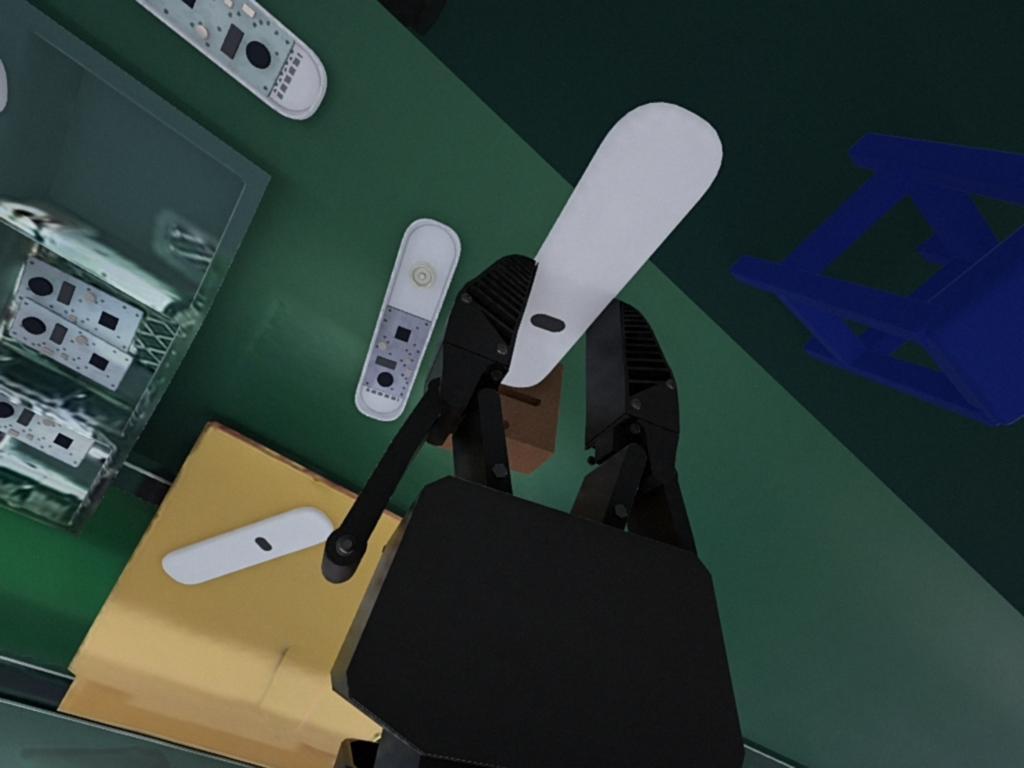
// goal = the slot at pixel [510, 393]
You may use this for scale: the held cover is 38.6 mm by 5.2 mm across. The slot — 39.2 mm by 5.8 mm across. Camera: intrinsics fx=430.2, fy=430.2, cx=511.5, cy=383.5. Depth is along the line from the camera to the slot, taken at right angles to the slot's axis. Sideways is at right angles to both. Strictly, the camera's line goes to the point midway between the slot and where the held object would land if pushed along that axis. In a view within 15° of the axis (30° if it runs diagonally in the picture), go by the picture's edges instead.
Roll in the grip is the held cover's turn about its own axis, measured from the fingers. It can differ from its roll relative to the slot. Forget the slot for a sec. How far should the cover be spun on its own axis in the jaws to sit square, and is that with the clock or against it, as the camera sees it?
6 degrees with the clock
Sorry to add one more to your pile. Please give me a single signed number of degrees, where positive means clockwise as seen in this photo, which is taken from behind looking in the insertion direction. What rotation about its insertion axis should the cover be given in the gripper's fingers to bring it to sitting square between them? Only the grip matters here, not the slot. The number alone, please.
6
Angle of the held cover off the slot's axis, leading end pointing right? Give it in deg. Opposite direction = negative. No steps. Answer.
0
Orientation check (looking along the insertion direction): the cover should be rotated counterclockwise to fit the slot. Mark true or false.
False
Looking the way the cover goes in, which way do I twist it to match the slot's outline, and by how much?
Clockwise, 5°
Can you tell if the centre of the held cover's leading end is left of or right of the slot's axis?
left
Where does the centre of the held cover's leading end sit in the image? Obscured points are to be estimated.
(502,381)
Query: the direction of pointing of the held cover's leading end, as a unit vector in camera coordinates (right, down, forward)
[-0.38, 0.49, 0.79]
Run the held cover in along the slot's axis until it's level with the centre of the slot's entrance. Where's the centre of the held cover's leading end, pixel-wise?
(499,385)
